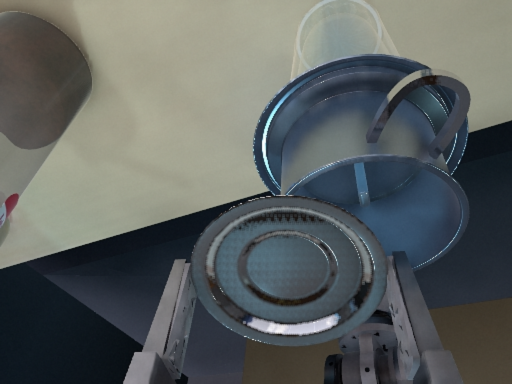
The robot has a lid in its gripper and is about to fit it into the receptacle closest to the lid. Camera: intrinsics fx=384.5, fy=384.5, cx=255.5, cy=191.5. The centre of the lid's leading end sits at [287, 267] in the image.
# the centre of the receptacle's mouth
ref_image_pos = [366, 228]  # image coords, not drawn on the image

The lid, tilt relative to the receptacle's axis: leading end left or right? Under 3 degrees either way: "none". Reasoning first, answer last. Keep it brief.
Leading end at [287, 267]
10 mm back along its center line: [286, 285]
If it were straight, that would be at [286, 289]
The difference has a component of 0.9 px right
At about 2.68 px/mm, that's 0.9 / 2.68 = 0.3 mm
Its back end leans asin(0.3 / 10) = 2° that way, so its leading end points left
=> none

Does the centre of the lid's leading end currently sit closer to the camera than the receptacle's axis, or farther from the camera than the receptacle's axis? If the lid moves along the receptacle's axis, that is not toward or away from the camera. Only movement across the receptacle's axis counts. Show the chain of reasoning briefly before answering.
Leading end at [287, 267], receptacle at [366, 228]
Gap along the axis ≈ 9.0 mm
Pushed straight in, it lands at [287, 248]
Its miss has a component of 18.0 px farther from the camera
Scale that way ≈ 1.62 px/mm
Offset = 18.0 / 1.62 = 11.1 mm
=> Farther

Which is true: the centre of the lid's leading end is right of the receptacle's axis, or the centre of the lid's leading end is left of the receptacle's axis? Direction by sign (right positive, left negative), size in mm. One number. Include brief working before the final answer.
Leading end at [287, 267], receptacle at [366, 228]
Gap along the axis ≈ 9.0 mm
Pushed straight in, it lands at [287, 248]
Its miss has a component of 79.8 px left
Scale that way ≈ 2.58 px/mm
Offset = 79.8 / 2.58 = 30.9 mm
=> -30.9

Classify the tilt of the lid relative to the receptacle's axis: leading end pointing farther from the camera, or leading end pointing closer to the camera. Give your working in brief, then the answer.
Leading end at [287, 267]
10 mm back along its center line: [286, 285]
If it were straight, that would be at [286, 289]
The difference has a component of 3.7 px closer to the camera
At about 1.5 px/mm, that's 3.7 / 1.5 = 2.5 mm
Its back end leans asin(2.5 / 10) = 14° that way, so its leading end points farther from the camera
=> Farther

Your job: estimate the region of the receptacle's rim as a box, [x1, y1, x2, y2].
[280, 162, 459, 276]

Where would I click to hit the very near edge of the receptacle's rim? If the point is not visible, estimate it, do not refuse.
[370, 161]

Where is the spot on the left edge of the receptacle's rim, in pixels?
[280, 231]

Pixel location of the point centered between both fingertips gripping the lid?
[287, 270]

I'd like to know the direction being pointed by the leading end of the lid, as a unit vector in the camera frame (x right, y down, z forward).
[0.09, -0.49, 0.87]

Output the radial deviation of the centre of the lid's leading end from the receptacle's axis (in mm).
32.9 mm
